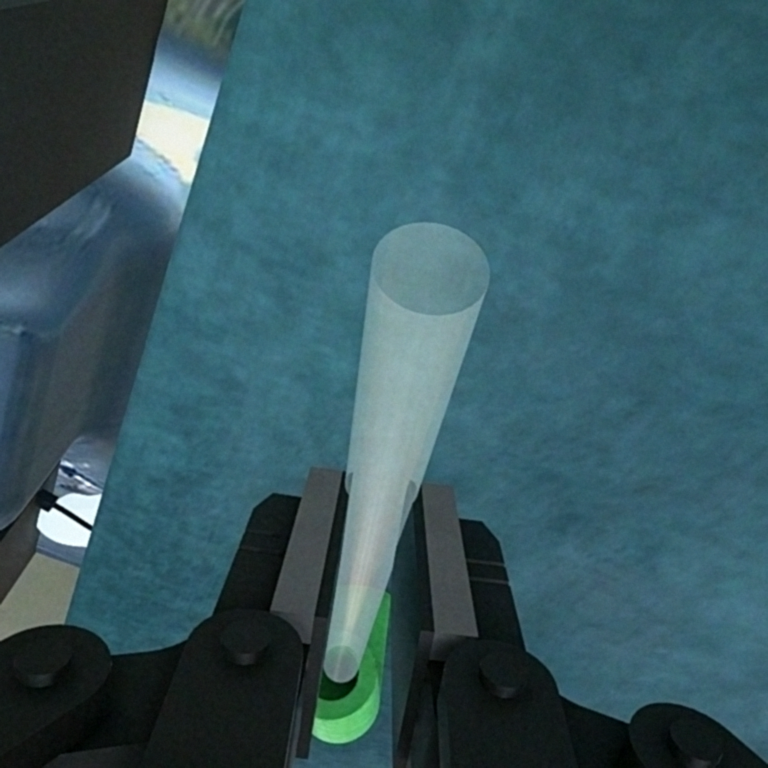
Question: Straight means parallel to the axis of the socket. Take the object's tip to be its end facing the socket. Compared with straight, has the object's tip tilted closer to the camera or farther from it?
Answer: Farther from the camera.

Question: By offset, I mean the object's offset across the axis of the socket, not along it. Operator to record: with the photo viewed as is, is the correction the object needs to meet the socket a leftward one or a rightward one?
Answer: Leftward

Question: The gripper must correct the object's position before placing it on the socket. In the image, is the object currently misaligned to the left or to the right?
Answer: To the right

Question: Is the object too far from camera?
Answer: Yes

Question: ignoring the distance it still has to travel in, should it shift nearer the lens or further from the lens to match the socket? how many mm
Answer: nearer the lens, 1 mm

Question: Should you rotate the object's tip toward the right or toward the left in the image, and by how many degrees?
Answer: Toward the right, 5°

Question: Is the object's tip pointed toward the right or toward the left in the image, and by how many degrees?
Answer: Toward the left, 5°

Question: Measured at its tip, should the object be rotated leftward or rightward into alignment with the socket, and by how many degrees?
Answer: Rightward, 5°
